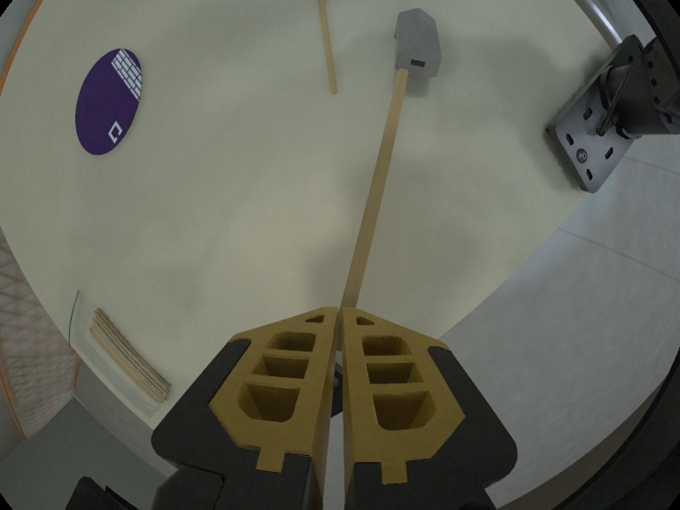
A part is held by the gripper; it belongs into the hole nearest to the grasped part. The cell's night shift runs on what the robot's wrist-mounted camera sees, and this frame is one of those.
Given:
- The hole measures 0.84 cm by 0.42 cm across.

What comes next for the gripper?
Tilt the part's back end 6.6 deg right and 2.4 deg toward the camera, pivoting on its leading end. Shift the part 7.9 mm right and 6.3 mm away from the camera. Then slide it straight in.
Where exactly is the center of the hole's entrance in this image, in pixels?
(417, 63)
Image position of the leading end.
(403, 69)
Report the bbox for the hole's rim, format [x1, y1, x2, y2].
[410, 59, 425, 67]
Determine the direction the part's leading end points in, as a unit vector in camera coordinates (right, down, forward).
[0.25, -0.95, 0.21]
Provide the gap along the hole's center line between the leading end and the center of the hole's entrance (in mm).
16.3 mm
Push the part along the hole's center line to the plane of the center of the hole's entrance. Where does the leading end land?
(403, 54)
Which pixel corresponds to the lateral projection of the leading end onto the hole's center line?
(418, 79)
